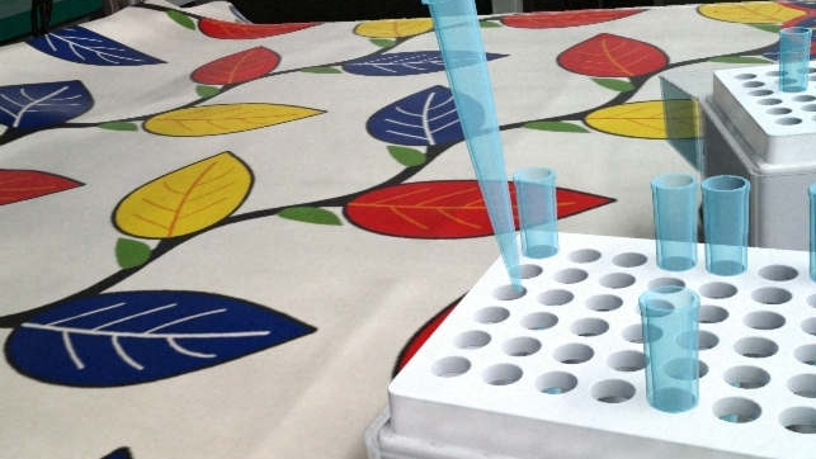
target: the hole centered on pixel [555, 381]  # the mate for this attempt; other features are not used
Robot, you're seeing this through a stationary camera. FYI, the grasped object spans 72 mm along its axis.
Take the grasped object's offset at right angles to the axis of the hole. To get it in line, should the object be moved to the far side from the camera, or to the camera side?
To the far side from the camera, 2.4 mm.
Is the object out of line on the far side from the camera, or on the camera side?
On the camera side, 2.4 mm.
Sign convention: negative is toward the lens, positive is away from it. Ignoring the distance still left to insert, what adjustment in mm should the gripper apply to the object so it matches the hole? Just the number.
2.4
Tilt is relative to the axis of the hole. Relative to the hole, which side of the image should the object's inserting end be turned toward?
Left
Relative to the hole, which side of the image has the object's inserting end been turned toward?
Right
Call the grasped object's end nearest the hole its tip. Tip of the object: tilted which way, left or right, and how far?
7.4° to the right
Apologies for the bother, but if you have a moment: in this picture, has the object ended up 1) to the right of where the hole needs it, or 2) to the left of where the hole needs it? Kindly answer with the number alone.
2
